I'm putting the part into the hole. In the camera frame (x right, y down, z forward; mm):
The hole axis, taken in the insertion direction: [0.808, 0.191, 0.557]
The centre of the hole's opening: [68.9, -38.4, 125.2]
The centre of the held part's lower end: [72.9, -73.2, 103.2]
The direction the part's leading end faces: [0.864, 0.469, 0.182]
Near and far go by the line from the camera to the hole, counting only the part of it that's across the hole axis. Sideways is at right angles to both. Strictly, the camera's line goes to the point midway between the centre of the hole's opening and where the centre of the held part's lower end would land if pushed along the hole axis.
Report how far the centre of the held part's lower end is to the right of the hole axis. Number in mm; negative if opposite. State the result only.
+35
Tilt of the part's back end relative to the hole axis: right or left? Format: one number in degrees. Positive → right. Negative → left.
-6
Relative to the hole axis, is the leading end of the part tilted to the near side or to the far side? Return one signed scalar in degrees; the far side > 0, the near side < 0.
-27
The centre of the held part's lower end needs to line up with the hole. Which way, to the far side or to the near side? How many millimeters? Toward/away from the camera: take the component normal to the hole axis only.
Near side, 15 mm
